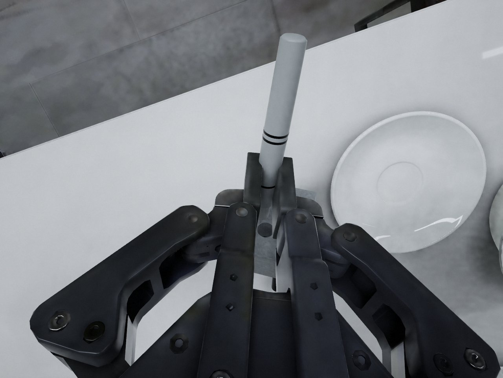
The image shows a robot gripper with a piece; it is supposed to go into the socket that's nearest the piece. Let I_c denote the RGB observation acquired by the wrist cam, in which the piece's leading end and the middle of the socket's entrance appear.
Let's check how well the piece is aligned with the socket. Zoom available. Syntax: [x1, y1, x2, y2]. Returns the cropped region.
[210, 170, 310, 270]
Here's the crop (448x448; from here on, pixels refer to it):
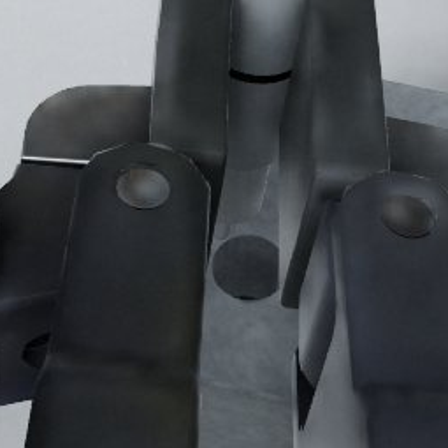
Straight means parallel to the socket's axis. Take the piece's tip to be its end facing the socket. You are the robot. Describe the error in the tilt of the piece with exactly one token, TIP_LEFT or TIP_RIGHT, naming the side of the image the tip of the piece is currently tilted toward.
TIP_LEFT
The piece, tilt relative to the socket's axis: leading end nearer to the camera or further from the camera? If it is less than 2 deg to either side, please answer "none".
Nearer
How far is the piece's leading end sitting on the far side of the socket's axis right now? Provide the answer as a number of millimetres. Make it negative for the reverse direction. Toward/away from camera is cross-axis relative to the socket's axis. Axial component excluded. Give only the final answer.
0.6
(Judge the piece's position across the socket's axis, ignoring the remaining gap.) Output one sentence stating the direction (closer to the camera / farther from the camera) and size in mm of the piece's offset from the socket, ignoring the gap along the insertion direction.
The piece is 0.6 mm farther from the camera.
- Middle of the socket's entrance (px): [249, 267]
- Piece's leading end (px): [219, 236]
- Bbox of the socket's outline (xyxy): [211, 235, 286, 300]
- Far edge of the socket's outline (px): [251, 234]
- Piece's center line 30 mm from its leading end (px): [248, 67]
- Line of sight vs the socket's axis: 30.2 deg
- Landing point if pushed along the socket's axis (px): [217, 260]
